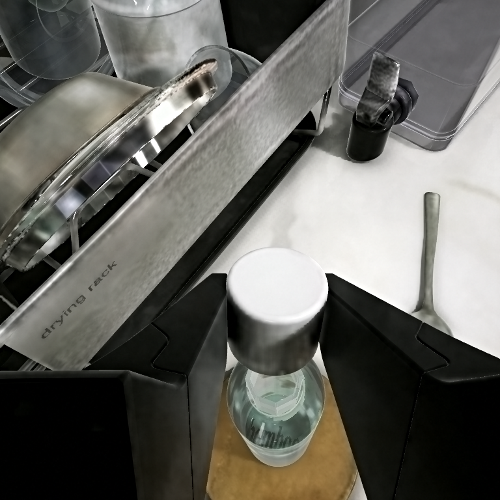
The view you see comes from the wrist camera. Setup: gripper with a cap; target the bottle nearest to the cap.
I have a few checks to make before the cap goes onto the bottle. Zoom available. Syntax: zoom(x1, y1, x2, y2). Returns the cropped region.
zoom(180, 260, 400, 480)
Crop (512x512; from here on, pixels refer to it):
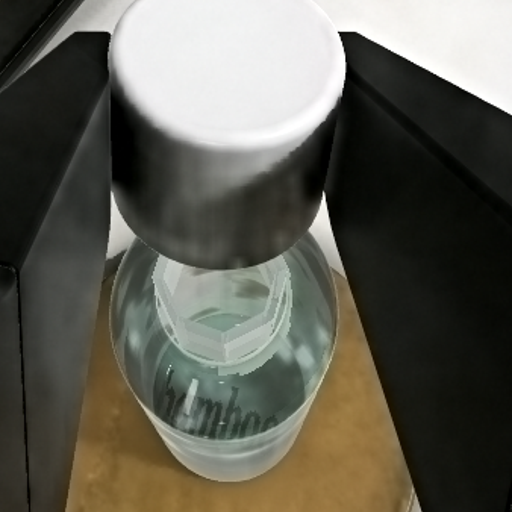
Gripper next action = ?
Swing the cap's rear end 4.1° to the left and 16.6° toward the bottom of the picture, pivoting on its lower end. Shift the cap 0.0037 m toward the bottom of the picture. Then guide it straight on.
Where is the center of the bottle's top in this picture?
(219, 272)
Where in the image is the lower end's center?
(216, 176)
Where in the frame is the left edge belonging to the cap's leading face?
(111, 173)
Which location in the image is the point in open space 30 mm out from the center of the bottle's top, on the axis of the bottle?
(215, 208)
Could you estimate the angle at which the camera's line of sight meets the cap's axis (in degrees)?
34.7
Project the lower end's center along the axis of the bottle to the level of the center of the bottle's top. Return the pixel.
(220, 244)
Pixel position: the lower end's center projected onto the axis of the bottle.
(215, 209)
